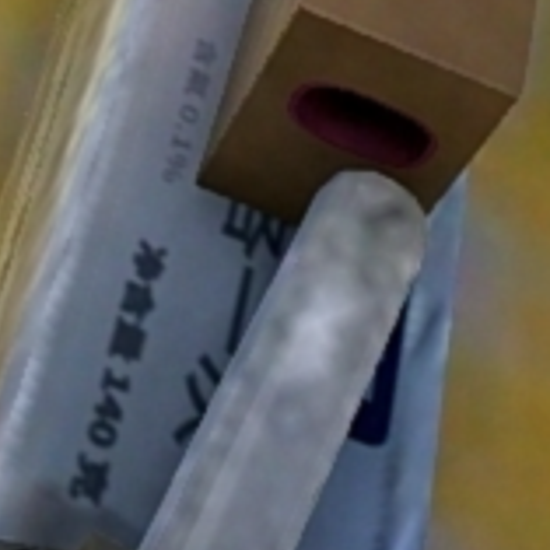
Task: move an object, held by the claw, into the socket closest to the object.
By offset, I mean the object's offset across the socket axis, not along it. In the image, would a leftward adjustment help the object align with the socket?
Yes
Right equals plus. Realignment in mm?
-4.7 mm
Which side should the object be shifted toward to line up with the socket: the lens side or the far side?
the lens side
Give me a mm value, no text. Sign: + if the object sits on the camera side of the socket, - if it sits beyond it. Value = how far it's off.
-6.8
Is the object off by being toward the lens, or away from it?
Away from the lens, 6.8 mm.
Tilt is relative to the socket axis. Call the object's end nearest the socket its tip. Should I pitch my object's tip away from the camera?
Yes.
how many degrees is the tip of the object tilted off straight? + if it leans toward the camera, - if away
+4.3°
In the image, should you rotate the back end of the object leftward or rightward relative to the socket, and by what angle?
Rightward, 12.5°
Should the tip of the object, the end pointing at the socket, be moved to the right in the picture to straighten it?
No
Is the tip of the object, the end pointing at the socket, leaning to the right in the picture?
Yes
